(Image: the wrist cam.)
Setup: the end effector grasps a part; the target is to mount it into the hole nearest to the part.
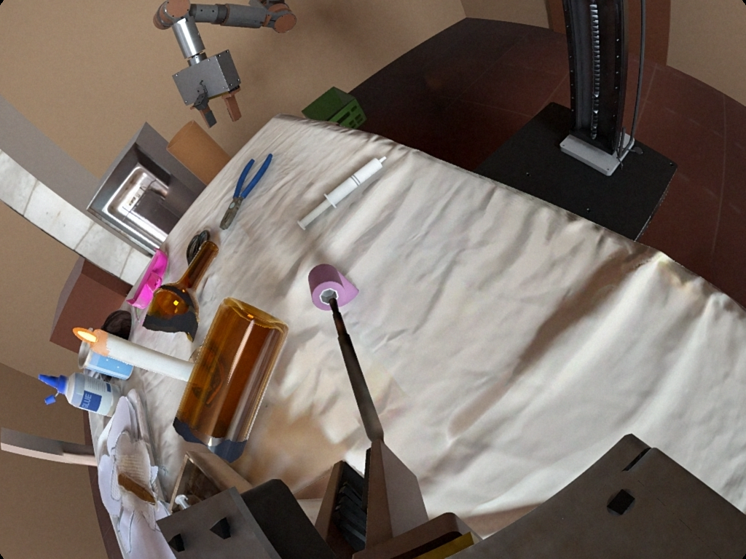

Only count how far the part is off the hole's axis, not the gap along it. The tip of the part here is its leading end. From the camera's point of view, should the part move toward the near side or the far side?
Toward the near side.

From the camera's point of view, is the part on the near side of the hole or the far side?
The far side.

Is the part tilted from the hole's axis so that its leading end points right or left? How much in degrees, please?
0 degrees

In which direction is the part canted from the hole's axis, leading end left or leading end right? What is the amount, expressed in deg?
0 degrees

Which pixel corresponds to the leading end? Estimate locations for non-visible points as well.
[332, 300]

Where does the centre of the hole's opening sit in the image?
[329, 296]

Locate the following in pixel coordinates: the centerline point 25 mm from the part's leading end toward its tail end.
[338, 319]

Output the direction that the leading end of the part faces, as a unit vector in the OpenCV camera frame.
[-0.26, -0.47, 0.84]

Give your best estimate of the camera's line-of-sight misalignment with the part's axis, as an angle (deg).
34

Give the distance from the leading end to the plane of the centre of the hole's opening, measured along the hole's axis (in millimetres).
3.7

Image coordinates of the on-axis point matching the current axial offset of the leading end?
[329, 299]

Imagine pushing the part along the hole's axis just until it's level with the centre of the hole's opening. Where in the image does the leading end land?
[331, 298]

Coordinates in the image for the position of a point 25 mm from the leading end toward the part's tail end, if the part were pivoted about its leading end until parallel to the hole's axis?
[338, 319]

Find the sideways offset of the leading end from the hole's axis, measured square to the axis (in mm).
2.9
